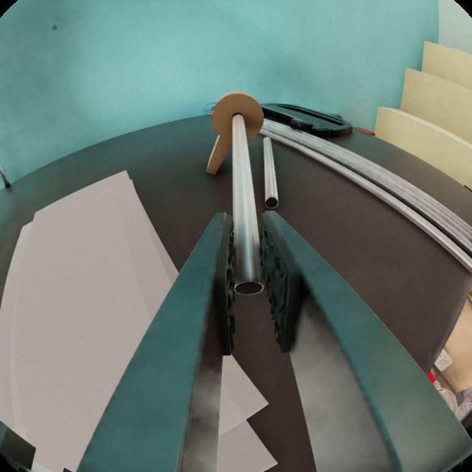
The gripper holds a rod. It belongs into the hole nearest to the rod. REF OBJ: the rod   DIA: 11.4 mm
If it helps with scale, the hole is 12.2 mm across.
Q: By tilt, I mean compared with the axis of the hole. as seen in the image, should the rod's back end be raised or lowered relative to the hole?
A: it should be raised.
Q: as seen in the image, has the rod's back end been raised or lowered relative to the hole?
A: it's been lowered.
